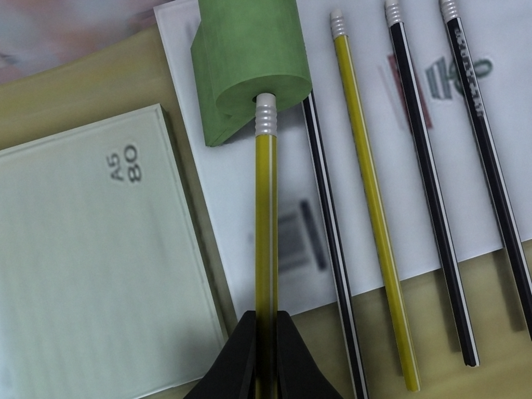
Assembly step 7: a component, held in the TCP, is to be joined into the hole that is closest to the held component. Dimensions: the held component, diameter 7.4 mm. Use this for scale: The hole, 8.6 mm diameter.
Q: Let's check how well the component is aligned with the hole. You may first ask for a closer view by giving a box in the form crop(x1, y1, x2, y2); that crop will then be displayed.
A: crop(210, 60, 330, 180)
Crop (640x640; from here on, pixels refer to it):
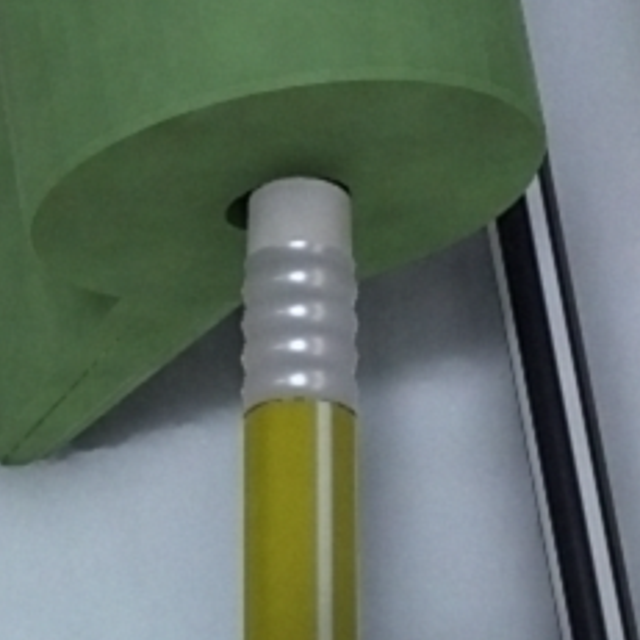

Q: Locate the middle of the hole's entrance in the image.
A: (287, 205)

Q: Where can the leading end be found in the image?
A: (299, 193)

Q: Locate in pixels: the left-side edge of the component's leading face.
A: (248, 195)

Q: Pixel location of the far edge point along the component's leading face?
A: (302, 216)

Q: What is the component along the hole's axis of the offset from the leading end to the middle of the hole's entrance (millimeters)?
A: 1

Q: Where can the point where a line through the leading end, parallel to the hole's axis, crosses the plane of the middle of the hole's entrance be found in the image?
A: (296, 177)

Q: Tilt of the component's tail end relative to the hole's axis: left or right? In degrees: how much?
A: 9° left

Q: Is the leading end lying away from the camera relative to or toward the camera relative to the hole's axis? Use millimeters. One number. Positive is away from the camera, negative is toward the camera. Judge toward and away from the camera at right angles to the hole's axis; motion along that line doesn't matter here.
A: -4

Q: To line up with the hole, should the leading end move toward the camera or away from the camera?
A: away

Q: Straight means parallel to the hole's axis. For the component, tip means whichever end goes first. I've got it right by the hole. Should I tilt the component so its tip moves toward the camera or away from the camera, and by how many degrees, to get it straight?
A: Tip toward the camera, 4°

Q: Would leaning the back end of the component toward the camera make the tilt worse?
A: Yes

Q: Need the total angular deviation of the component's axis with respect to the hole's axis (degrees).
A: 10
